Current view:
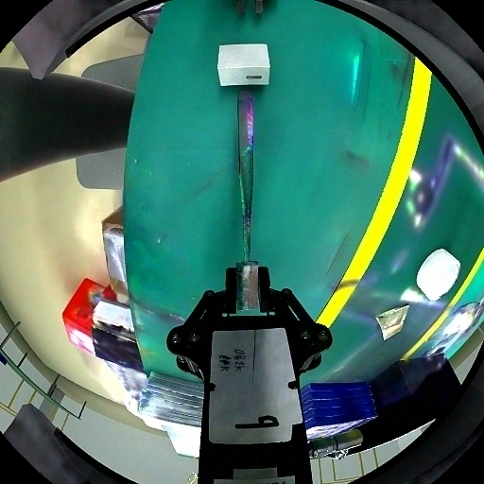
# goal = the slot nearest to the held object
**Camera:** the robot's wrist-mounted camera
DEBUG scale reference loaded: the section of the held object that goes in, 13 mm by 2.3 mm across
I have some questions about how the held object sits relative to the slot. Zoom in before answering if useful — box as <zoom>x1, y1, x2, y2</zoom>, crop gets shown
<zoom>210, 30, 330, 150</zoom>
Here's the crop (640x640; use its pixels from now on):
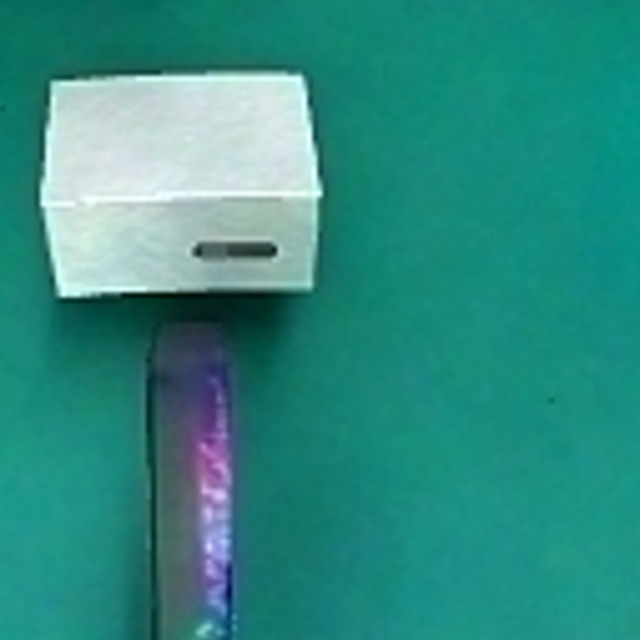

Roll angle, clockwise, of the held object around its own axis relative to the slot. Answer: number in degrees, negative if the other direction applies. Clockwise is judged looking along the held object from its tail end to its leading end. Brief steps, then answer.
Across its leading end, its midline runs from [154, 323] to [220, 327]
Matched to the slot, that would run from [153, 326] to [220, 324]
So it's rolled about 9° clockwise
So: 9

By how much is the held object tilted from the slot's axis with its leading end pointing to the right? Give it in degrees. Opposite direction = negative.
1

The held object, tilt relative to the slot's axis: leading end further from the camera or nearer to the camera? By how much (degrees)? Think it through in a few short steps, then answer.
Leading end at [187, 325]
50 mm back along its center line: [192, 601]
If it were straight, that would be at [193, 574]
The difference has a component of 31.5 px further from the camera
At about 3.47 px/mm, that's 31.5 / 3.47 = 9.1 mm
Its tail end leans asin(9.1 / 50) = 10° that way, so its leading end points nearer to the camera
So: nearer, 10 degrees

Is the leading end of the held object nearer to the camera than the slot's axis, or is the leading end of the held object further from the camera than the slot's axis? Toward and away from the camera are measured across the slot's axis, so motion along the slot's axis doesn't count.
nearer

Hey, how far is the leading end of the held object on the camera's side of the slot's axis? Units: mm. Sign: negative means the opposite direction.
15.0
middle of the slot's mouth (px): [235, 251]
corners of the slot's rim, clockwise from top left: [193, 243], [277, 242], [276, 259], [194, 260]
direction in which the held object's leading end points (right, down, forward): [-0.01, -0.99, -0.12]
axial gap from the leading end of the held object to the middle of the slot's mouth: 35.2 mm
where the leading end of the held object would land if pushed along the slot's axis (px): [183, 195]
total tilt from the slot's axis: 10 degrees
